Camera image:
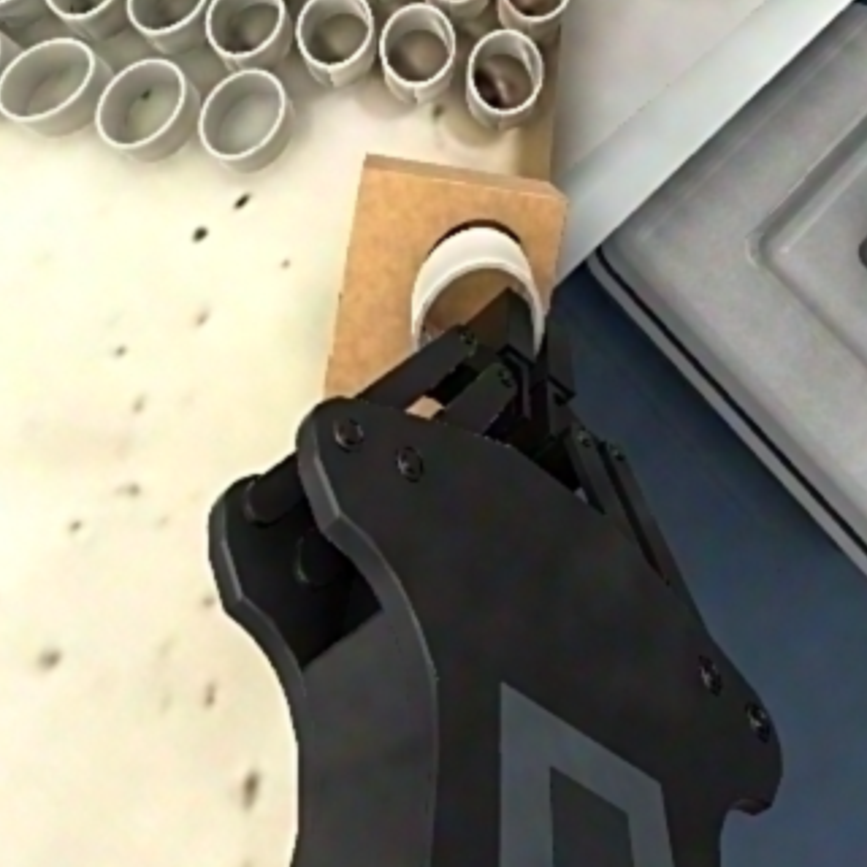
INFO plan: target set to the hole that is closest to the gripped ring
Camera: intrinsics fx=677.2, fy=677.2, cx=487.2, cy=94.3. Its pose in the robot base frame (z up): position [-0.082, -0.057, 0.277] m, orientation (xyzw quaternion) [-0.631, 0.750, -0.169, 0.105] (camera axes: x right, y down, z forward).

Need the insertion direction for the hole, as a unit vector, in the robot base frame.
[0.44, 0.00, -0.90]
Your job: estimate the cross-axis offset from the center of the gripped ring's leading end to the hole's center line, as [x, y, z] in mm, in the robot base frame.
[-2.3, -1.6, -1.1]
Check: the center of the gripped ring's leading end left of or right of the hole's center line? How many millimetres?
1.2 mm left
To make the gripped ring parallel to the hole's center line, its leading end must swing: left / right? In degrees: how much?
4 degrees left
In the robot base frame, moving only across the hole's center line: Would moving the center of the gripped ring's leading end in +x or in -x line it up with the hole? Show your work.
Move right ≈ 1.2 mm, along [0.14, -0.99, 0.07]
Move away from the camera ≈ 2.7 mm, along [-0.88, -0.16, -0.44]
x: 1.2 × 0.14 + 2.7 × -0.88 = -2.2 mm
So: -x
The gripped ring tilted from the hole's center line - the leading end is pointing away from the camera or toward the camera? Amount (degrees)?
8 degrees toward
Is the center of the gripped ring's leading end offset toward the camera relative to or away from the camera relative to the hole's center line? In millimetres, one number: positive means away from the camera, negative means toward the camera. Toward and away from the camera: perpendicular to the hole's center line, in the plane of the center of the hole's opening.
-2.7
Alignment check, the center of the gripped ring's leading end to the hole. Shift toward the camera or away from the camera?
Away
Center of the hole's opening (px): (473, 286)
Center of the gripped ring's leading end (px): (471, 294)
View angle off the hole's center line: 20 degrees
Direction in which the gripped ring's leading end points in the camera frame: [-0.10, -0.20, 0.97]
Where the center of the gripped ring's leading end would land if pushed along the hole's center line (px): (466, 277)
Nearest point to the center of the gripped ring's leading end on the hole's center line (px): (479, 303)
